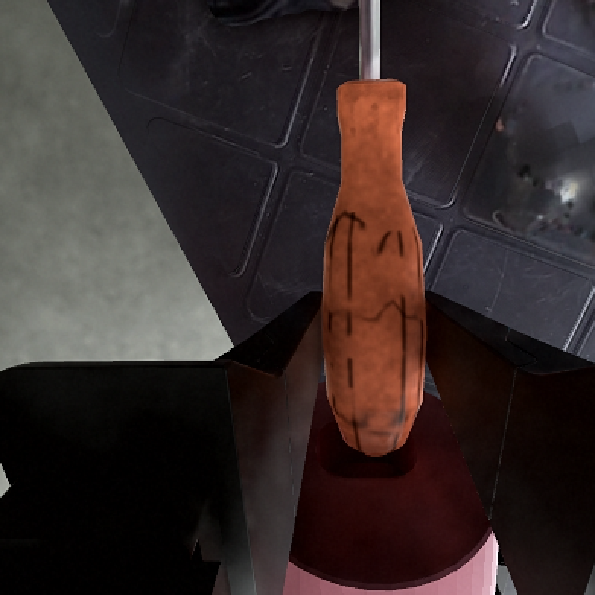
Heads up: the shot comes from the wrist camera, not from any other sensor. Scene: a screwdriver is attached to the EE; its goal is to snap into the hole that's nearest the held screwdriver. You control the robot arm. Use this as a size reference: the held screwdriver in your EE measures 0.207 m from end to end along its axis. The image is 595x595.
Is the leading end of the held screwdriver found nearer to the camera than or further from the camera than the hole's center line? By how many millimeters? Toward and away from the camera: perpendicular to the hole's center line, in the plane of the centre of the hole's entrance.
0.6 mm nearer
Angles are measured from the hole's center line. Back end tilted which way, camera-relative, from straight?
Away from the camera.
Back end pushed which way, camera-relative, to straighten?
Toward the camera.
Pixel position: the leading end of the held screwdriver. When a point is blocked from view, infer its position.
[374, 444]
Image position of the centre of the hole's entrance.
[365, 444]
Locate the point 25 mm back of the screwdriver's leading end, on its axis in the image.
[373, 369]
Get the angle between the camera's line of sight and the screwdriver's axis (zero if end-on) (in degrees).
52
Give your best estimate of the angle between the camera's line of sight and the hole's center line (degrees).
49
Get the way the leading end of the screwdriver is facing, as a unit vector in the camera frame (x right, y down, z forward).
[0.02, 0.99, 0.11]
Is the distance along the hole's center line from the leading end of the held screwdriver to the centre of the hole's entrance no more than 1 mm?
Yes
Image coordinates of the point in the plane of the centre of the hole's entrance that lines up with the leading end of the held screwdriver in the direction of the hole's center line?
[374, 446]
